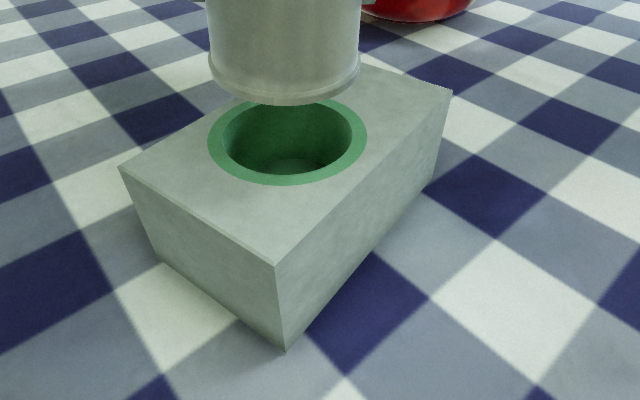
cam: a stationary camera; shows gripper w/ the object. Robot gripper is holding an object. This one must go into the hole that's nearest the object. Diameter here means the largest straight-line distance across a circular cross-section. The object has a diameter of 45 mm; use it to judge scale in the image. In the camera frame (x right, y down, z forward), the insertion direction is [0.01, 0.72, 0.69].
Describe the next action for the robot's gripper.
Tilt the object's upper end 2.4° left and 4.8° away from the camera, pivoting on its lower end. Shift the object 0.9 mm left and 3.2 mm away from the camera. Then push it straight in.

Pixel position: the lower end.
[285, 62]

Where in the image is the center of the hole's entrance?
[287, 133]

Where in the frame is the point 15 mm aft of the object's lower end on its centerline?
[284, 12]

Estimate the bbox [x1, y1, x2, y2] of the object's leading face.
[209, 27, 360, 106]

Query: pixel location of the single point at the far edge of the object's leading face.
[283, 27]

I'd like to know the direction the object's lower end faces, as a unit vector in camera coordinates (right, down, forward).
[-0.04, 0.66, 0.75]

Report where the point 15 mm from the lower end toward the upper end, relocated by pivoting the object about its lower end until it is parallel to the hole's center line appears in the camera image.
[282, 10]

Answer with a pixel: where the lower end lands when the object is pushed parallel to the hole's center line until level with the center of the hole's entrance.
[290, 138]
